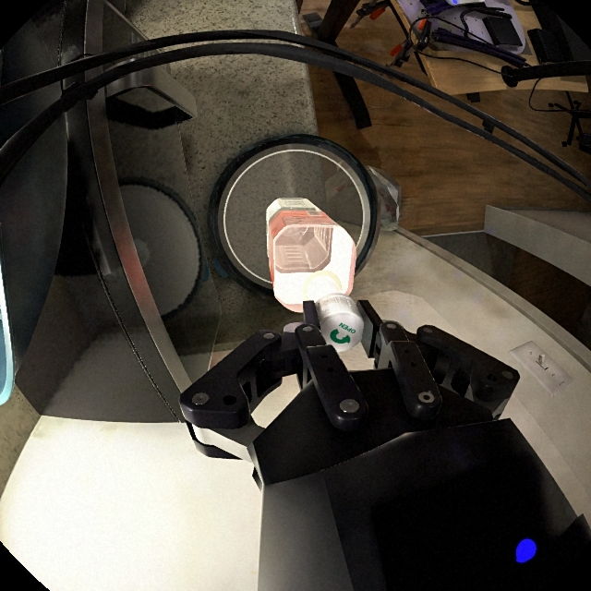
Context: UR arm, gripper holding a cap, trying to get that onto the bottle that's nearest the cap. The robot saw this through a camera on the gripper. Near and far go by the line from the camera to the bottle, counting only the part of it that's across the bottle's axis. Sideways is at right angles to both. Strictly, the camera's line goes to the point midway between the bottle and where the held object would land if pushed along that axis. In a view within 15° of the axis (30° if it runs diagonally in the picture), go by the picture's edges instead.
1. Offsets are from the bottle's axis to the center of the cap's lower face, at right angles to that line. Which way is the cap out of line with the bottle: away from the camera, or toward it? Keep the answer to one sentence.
It is out of line toward the camera.

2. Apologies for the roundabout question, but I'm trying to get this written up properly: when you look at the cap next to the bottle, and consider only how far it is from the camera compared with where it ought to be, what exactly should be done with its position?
Move it farther from the camera

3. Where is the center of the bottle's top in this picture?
(328, 302)

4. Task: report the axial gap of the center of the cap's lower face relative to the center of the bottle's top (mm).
20.2 mm

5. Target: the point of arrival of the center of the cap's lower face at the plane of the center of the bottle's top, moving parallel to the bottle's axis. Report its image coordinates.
(327, 299)

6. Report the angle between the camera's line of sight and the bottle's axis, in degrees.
32°

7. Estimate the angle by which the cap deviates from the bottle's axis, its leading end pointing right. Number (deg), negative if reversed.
4

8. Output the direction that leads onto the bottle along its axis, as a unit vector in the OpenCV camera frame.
[-0.11, -0.46, 0.88]

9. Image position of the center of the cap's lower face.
(333, 313)

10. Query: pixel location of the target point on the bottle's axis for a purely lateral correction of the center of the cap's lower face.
(335, 316)

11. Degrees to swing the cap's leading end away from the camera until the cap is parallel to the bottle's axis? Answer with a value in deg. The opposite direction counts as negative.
-2

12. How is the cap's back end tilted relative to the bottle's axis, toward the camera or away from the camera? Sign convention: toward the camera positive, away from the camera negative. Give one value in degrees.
2

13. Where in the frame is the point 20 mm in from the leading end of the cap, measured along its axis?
(338, 330)
